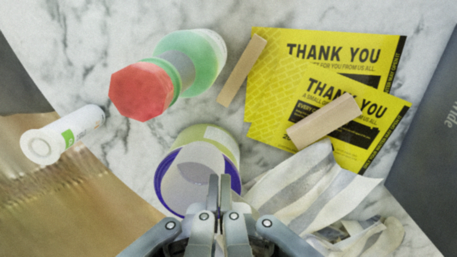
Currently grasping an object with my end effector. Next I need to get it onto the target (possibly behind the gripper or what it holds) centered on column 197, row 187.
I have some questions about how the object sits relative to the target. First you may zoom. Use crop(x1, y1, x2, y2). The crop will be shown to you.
crop(60, 0, 310, 250)
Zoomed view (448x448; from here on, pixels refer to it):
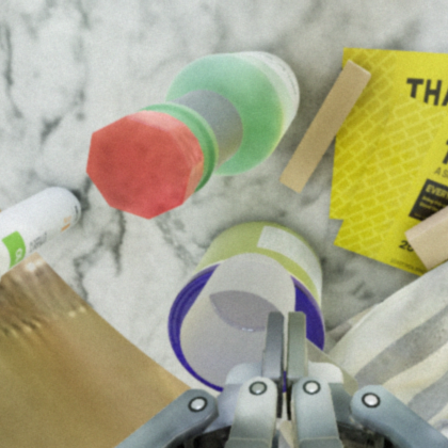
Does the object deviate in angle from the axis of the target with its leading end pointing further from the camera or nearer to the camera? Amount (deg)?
further, 5°
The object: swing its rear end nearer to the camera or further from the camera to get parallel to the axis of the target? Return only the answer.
further
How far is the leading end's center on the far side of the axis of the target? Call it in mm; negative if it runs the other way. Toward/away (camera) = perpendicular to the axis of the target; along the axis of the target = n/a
-32.2
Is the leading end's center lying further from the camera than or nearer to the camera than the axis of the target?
nearer
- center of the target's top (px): (245, 336)
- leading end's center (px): (252, 292)
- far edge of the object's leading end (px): (241, 328)
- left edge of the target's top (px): (168, 315)
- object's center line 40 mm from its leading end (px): (239, 332)
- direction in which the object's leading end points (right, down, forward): [0.03, -0.29, 0.96]
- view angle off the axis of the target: 37°
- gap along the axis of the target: 6.4 mm
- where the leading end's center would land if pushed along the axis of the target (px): (254, 285)
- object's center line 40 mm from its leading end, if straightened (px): (237, 339)
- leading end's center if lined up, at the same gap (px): (243, 343)
